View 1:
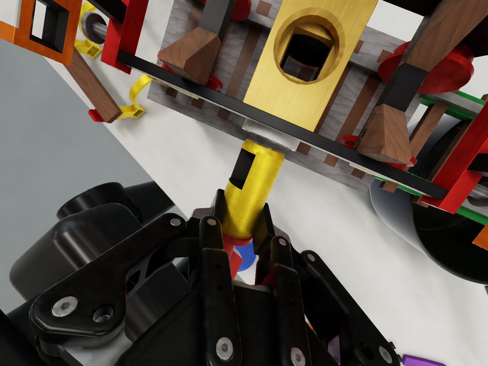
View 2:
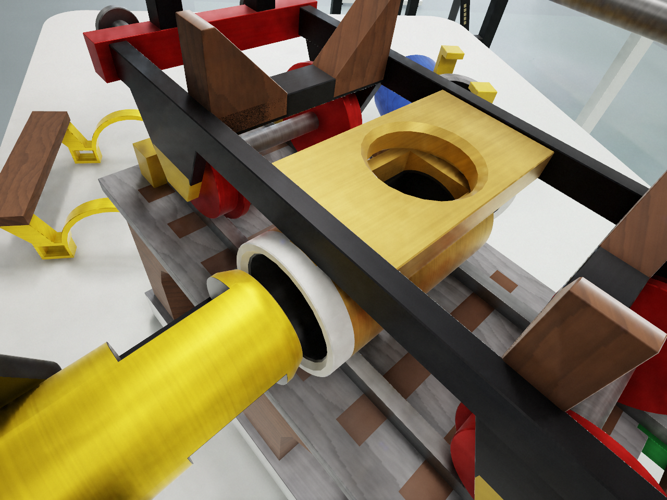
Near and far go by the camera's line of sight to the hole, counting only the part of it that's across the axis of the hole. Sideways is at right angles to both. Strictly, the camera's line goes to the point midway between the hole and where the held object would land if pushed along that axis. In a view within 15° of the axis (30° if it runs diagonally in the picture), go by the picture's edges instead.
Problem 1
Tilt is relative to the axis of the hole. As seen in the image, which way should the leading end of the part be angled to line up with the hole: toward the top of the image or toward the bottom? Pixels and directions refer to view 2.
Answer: bottom

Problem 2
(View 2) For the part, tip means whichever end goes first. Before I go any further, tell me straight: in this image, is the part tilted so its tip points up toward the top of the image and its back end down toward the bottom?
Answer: Yes

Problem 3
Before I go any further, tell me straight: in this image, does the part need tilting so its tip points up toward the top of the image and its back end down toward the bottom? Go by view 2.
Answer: No

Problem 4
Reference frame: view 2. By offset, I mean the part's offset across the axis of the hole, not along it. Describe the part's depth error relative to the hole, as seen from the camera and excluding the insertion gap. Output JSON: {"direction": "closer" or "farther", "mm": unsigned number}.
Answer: {"direction": "closer", "mm": 2}

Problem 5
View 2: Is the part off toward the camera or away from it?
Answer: toward

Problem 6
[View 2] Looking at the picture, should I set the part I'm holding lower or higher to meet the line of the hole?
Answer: lower

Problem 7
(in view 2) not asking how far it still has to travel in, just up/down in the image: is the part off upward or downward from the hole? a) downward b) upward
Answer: b

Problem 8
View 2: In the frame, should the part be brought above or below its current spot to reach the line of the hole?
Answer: Below
